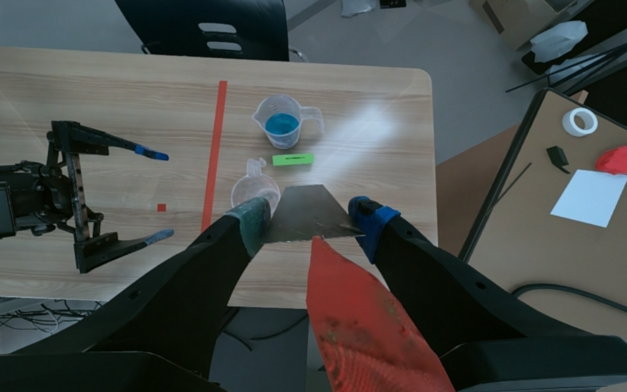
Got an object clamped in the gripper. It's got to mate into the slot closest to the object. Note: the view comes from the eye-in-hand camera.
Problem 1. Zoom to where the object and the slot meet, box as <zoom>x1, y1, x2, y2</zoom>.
<zoom>230, 100, 400, 270</zoom>
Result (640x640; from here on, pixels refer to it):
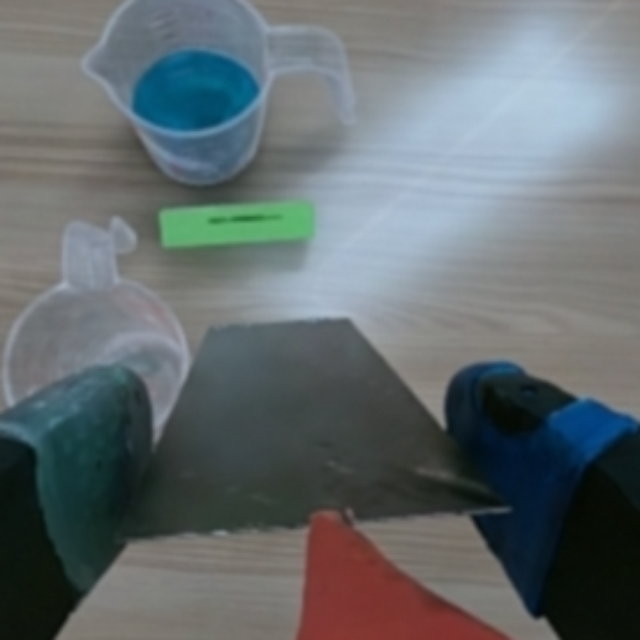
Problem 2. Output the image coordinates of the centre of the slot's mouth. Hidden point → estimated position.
(246, 218)
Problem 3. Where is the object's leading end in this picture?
(278, 322)
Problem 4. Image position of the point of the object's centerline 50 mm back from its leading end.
(288, 351)
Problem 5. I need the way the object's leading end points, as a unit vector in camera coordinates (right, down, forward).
[-0.10, -0.19, 0.98]
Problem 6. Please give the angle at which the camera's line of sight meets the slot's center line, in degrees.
5 degrees
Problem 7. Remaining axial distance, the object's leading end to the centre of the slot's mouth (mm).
Hard to tell from nearly end-on: probably 208 to 253 mm. A look from the side would help.
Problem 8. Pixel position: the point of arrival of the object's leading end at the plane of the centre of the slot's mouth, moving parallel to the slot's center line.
(256, 243)
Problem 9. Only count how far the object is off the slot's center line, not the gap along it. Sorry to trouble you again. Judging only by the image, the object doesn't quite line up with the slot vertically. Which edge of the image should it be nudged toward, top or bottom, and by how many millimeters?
Top, 14.8 mm
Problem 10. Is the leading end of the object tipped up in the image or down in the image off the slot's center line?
Down
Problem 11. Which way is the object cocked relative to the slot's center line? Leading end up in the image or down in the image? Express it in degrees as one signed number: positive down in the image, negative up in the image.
+4
